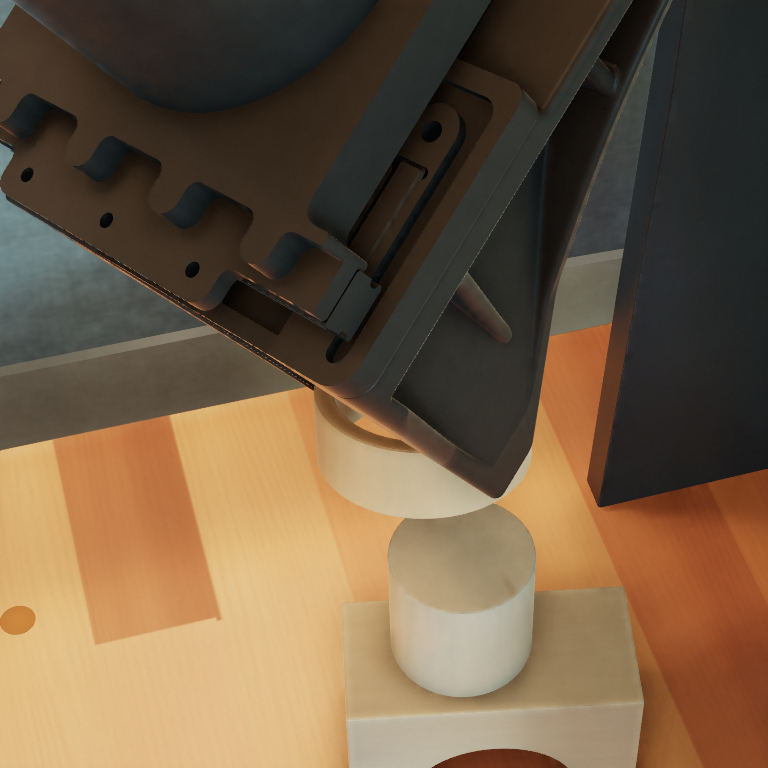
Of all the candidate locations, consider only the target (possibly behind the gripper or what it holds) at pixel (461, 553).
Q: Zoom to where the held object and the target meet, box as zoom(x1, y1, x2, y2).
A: zoom(240, 310, 590, 660)
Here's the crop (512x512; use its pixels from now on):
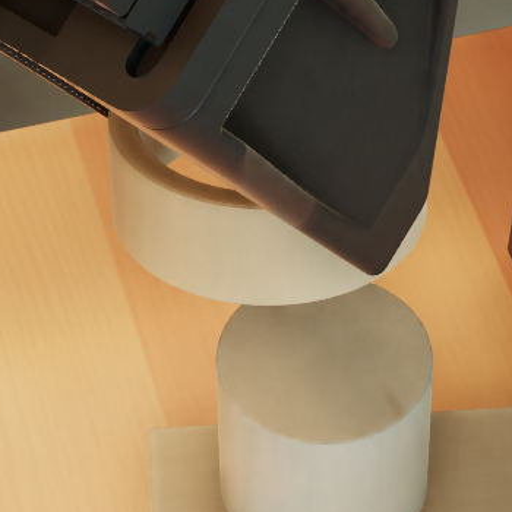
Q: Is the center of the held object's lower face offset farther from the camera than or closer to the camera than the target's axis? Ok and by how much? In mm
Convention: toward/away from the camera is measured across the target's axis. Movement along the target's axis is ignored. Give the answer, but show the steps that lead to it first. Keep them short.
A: Leading end at [269, 209], target at [324, 355]
Gap along the axis ≈ 22.3 mm
Pushed straight on, it lands at [271, 318]
Its miss has a component of 37.2 px farther from the camera
Scale that way ≈ 5.9 px/mm
Offset = 37.2 / 5.9 = 6.3 mm
Answer: 6.3 mm farther
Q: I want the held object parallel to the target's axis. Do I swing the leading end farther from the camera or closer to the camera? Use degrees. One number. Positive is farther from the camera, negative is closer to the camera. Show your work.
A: Leading end at [269, 209]
10 mm back along its center line: [268, 145]
If it were straight, that would be at [268, 157]
The difference has a component of 12.5 px farther from the camera
At about 5.89 px/mm, that's 12.5 / 5.89 = 2.1 mm
Its top leans asin(2.1 / 10) = 12° that way, so its leading end points closer to the camera
Answer: 12
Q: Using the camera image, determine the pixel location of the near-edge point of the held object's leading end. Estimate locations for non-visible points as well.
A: [268, 307]
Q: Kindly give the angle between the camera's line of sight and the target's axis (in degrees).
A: 38
